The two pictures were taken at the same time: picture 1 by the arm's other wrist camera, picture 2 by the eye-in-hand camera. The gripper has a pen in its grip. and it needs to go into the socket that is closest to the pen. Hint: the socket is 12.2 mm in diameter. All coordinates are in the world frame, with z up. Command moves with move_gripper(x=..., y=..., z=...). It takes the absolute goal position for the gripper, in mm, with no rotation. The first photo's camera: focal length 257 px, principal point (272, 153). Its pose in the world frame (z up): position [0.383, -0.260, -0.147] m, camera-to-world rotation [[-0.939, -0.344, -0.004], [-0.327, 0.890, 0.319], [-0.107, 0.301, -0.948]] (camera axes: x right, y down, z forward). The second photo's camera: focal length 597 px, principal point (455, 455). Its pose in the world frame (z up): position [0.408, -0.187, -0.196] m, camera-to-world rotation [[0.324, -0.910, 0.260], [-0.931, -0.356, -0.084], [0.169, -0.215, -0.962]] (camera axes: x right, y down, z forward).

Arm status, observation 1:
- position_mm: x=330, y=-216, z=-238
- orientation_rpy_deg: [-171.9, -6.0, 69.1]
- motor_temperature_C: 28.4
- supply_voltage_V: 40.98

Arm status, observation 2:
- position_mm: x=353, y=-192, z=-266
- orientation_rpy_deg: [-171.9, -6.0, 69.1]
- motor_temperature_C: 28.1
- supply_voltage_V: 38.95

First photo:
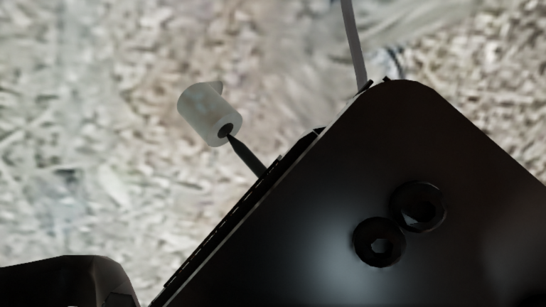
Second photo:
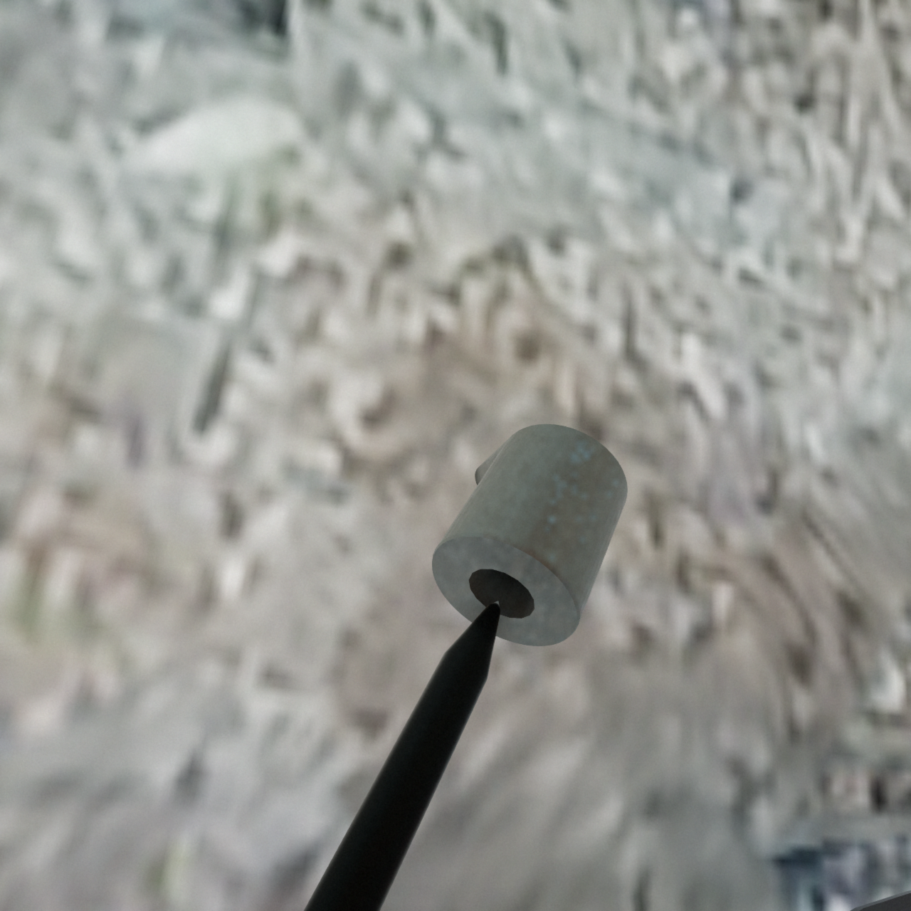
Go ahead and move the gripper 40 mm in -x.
move_gripper(x=313, y=-192, z=-266)
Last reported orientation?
[-171.9, -6.0, 69.1]
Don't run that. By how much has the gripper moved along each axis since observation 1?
x=23, y=24, z=-28
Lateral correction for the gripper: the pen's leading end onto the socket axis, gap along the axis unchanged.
move_gripper(x=352, y=-192, z=-267)
